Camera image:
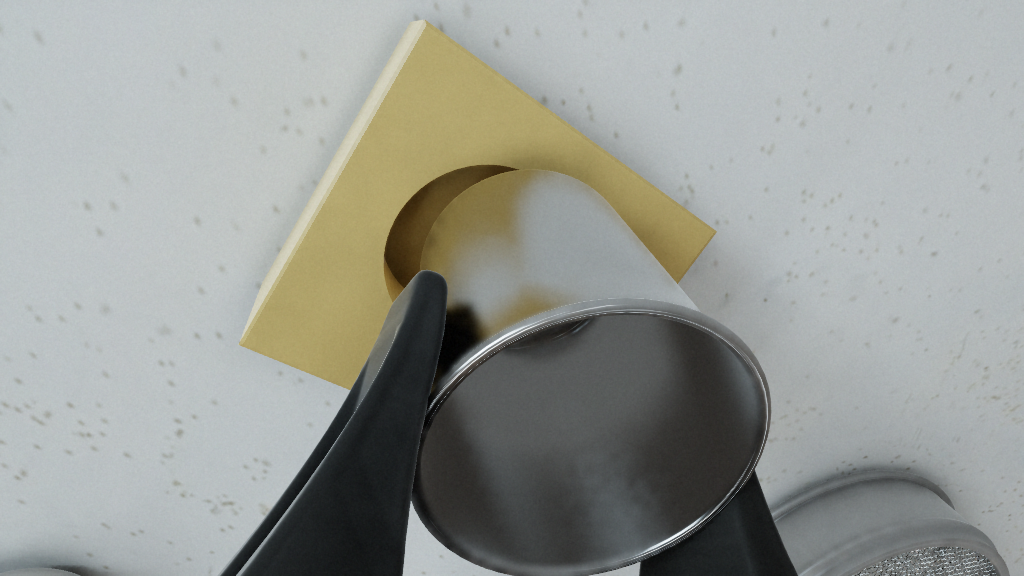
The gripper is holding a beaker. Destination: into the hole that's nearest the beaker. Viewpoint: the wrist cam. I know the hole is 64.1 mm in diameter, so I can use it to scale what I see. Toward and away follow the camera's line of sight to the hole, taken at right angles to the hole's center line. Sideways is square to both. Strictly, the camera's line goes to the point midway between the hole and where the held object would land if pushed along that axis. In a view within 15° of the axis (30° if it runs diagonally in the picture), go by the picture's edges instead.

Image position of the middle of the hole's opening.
(484, 263)
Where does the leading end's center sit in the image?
(523, 265)
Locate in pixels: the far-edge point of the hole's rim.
(529, 334)
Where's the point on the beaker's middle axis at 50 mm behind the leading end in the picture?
(559, 364)
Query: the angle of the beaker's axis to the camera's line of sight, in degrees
29 degrees
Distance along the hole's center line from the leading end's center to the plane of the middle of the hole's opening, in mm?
14.1 mm
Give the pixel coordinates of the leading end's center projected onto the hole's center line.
(493, 280)
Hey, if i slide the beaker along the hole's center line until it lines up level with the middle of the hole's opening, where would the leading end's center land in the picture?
(512, 249)
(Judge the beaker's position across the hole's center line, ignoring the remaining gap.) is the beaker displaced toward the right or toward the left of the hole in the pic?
toward the right
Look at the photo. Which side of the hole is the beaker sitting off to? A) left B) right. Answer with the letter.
B
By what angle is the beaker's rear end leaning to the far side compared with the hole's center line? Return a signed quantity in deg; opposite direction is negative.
+3
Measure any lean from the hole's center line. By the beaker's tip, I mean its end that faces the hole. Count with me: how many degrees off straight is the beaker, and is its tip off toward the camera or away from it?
3 degrees, toward the camera.
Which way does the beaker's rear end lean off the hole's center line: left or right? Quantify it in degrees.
Left, 7 degrees
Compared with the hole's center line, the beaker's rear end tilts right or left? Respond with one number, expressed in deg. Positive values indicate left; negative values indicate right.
+7
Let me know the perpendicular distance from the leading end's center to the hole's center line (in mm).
10.2 mm
